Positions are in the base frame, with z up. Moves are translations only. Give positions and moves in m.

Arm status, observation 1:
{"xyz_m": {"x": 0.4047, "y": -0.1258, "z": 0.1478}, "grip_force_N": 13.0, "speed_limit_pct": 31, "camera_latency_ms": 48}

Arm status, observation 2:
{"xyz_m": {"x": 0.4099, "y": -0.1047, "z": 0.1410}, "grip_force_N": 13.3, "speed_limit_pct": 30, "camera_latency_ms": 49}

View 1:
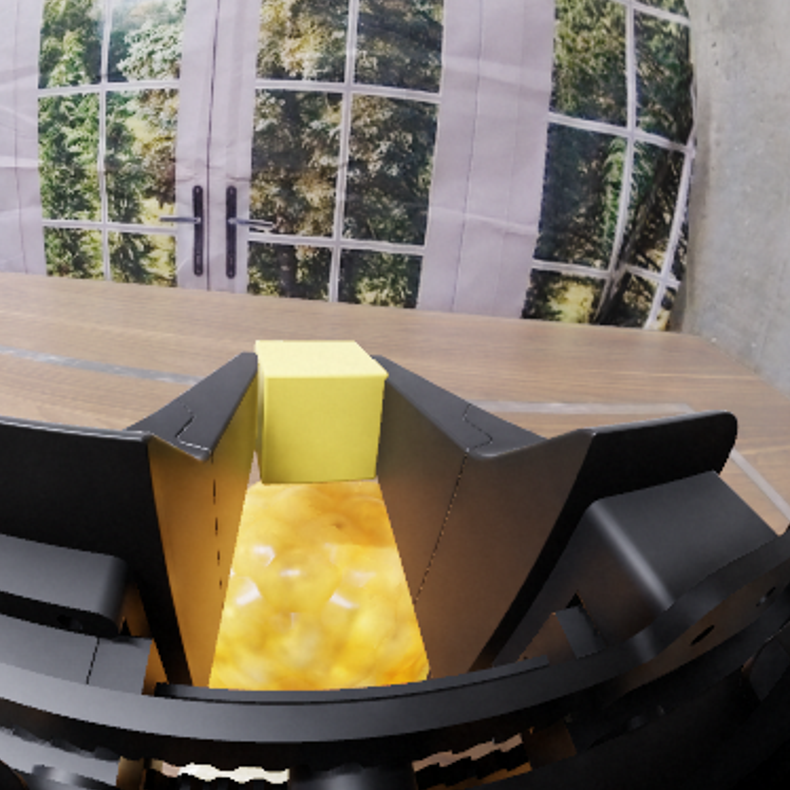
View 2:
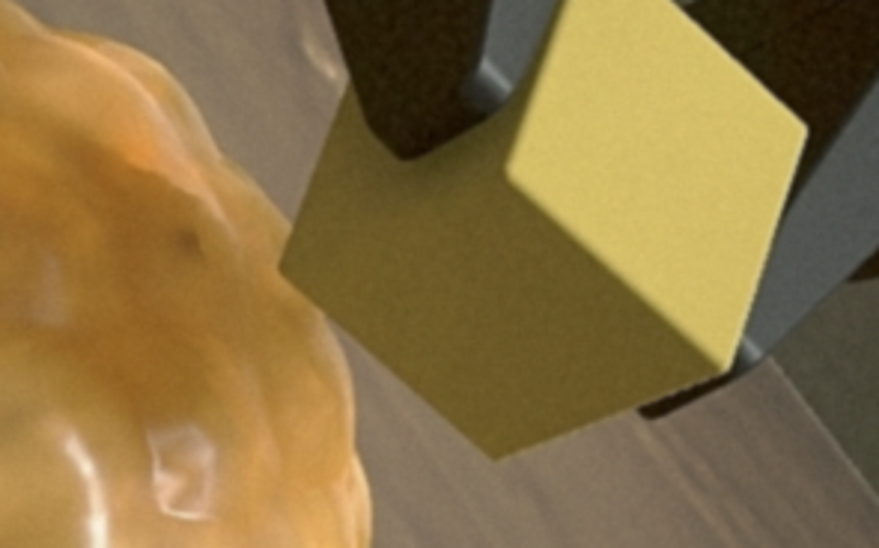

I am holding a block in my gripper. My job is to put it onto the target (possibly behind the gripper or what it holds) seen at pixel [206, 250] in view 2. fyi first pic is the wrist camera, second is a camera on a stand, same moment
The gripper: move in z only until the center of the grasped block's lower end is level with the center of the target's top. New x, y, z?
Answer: {"x": 0.4099, "y": -0.1047, "z": 0.1218}

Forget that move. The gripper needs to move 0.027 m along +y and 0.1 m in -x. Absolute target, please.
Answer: {"x": 0.3099, "y": -0.0777, "z": 0.1410}
